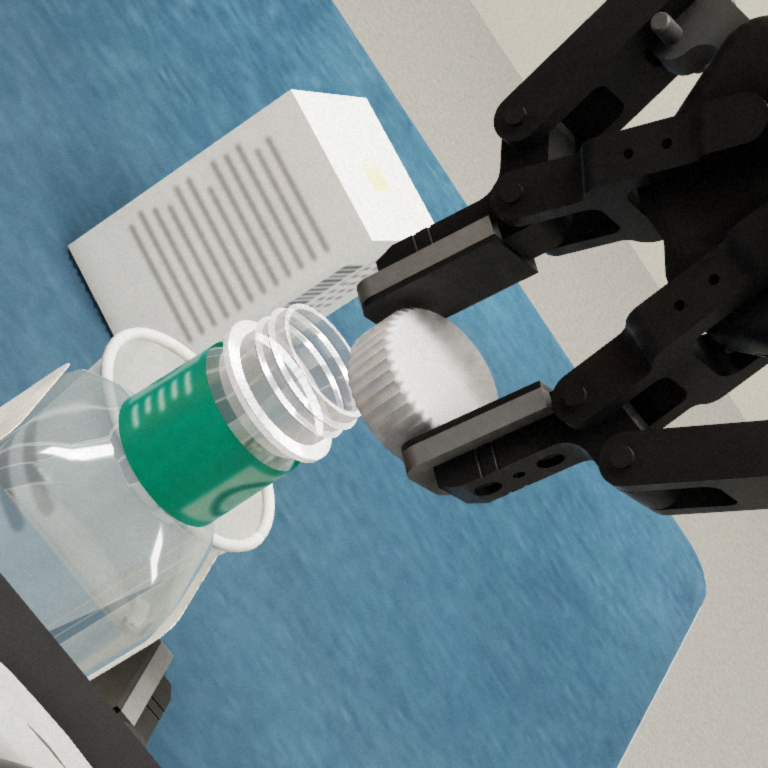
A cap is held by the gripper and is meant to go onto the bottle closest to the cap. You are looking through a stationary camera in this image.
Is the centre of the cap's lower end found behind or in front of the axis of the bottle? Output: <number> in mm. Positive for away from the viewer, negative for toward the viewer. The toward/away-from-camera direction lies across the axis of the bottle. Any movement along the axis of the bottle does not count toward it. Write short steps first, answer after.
Leading end at (405, 401), bottle at (327, 359)
Gap along the axis ≈ 9.4 mm
Pushed straight on, it lands at (373, 421)
Its miss has a component of 6.3 px away from the viewer
Scale that way ≈ 1.74 px/mm
Offset = 6.3 / 1.74 = 3.6 mm
Answer: 3.6
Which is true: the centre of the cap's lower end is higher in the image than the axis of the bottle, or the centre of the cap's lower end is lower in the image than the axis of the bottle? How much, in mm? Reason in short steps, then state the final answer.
Leading end at (405, 401), bottle at (327, 359)
Gap along the axis ≈ 9.4 mm
Pushed straight on, it lands at (373, 421)
Its miss has a component of 76.6 px toward the bottom of the picture
Scale that way ≈ 4.31 px/mm
Offset = 76.6 / 4.31 = 17.8 mm
Answer: Lower, 17.8 mm
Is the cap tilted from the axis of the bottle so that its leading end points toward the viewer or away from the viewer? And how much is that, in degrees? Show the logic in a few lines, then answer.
If it were straight, the cap would be seen about 67° from end-on
It's seen about 56° from end-on
Its back end leans 67 - 56 = 11° toward the viewer, so its leading end points away from the viewer
Answer: Away, 11 deg
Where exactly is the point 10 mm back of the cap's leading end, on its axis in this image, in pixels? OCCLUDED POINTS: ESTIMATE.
(434, 381)
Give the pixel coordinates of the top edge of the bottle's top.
(292, 304)
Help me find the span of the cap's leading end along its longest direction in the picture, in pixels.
158 px
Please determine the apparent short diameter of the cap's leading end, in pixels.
89 px
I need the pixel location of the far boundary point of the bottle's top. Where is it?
(349, 346)
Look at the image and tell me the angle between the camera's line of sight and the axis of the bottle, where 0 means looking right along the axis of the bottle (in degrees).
66 deg
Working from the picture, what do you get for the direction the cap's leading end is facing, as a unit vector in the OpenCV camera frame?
[-0.68, 0.47, 0.56]
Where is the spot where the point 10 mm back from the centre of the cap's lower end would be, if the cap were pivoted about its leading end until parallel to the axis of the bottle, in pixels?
(439, 380)
